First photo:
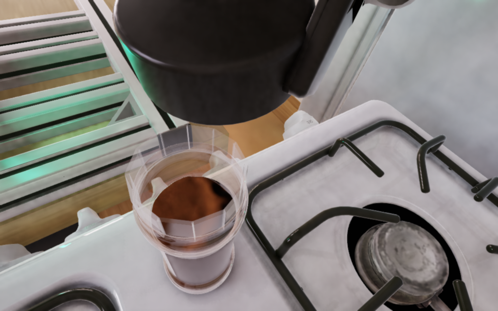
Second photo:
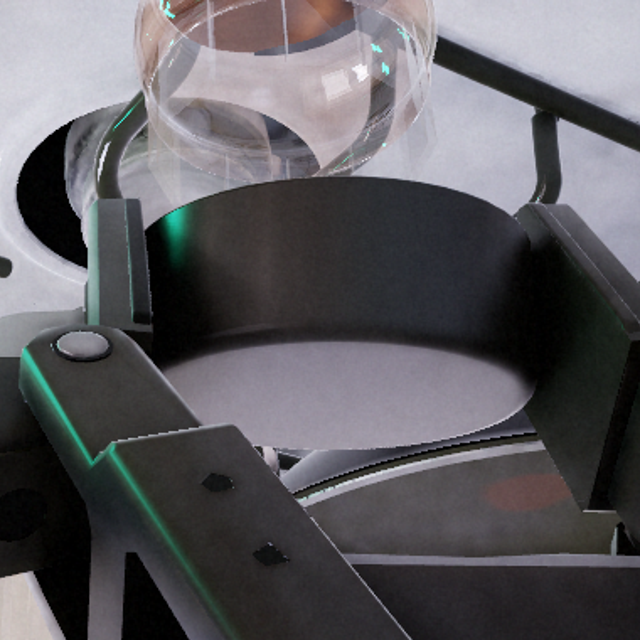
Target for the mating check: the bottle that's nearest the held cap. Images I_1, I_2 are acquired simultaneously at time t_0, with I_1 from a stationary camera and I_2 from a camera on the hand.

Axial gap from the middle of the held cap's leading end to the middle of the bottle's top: 33.8 mm
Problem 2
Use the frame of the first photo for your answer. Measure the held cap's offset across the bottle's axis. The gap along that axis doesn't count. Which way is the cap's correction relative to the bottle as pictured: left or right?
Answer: Left
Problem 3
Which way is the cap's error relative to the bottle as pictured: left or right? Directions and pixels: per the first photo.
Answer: Right
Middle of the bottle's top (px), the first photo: (189, 167)
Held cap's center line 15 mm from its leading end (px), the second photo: (326, 372)
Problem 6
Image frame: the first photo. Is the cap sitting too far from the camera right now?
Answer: Yes
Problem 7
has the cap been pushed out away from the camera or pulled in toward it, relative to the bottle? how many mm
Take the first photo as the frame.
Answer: pushed out away from the camera, 16.9 mm
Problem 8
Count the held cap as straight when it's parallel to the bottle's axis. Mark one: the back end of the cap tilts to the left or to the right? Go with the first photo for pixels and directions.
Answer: left
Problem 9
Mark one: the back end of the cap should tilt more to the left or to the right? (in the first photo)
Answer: right
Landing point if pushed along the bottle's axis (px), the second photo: (308, 61)
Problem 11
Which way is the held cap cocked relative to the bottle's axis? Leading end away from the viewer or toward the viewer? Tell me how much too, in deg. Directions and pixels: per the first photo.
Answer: Away, 8.4°
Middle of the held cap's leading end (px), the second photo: (325, 261)
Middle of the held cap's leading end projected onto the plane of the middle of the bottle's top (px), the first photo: (219, 133)
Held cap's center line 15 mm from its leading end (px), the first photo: (216, 12)
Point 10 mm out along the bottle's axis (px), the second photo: (293, 206)
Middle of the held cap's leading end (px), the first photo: (222, 59)
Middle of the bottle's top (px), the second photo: (289, 154)
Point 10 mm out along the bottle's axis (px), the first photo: (187, 151)
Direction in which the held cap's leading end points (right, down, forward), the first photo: [0.00, 0.47, 0.88]
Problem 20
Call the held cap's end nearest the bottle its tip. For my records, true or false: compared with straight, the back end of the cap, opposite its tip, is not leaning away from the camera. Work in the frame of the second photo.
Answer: False
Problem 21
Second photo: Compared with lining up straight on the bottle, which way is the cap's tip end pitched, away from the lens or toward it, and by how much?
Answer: Toward the lens, 10.9°
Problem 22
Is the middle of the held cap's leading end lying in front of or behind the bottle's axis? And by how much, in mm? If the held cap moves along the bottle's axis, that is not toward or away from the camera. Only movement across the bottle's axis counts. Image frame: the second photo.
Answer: In front, 20.3 mm
